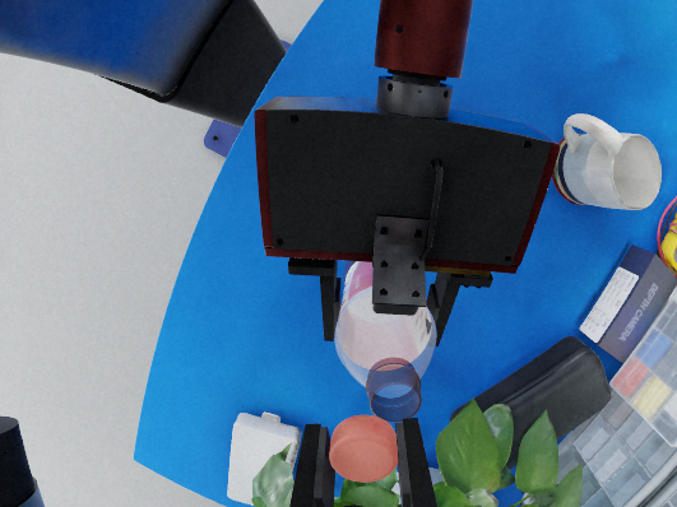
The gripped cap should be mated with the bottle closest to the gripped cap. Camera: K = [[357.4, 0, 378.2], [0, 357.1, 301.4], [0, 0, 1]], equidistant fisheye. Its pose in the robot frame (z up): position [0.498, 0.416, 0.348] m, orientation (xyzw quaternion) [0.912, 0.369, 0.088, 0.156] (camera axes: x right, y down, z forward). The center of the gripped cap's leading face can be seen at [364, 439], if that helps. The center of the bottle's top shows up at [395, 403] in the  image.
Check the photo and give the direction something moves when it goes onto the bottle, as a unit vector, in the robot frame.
[0.00, 0.00, -1.00]
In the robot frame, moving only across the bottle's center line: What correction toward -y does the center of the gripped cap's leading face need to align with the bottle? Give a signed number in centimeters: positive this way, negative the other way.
-1.74
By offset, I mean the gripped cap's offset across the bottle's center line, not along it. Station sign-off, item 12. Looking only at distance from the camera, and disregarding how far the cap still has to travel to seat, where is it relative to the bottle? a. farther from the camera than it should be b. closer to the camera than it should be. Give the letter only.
a
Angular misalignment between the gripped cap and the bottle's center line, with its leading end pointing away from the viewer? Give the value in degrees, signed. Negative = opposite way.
+2
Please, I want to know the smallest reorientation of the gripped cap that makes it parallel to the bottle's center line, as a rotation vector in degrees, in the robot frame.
[1, 1, 0]
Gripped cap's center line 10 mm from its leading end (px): [364, 454]
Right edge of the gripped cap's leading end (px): [396, 437]
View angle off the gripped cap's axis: 41°
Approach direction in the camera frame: [-0.04, -0.35, 0.94]
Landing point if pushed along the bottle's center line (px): [363, 418]
